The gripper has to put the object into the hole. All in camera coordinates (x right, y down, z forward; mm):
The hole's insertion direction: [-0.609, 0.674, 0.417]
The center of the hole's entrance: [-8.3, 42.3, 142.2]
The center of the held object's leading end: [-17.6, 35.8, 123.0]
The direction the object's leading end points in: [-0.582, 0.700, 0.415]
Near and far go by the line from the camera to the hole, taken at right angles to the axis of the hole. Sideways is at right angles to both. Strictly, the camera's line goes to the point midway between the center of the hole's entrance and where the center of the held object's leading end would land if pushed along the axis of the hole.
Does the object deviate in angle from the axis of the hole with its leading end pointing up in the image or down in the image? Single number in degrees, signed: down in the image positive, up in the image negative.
2.1
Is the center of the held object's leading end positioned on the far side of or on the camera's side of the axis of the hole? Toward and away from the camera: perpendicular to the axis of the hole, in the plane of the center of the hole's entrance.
camera's side
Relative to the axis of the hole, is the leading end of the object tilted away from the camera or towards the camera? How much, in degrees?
away, 0.2°
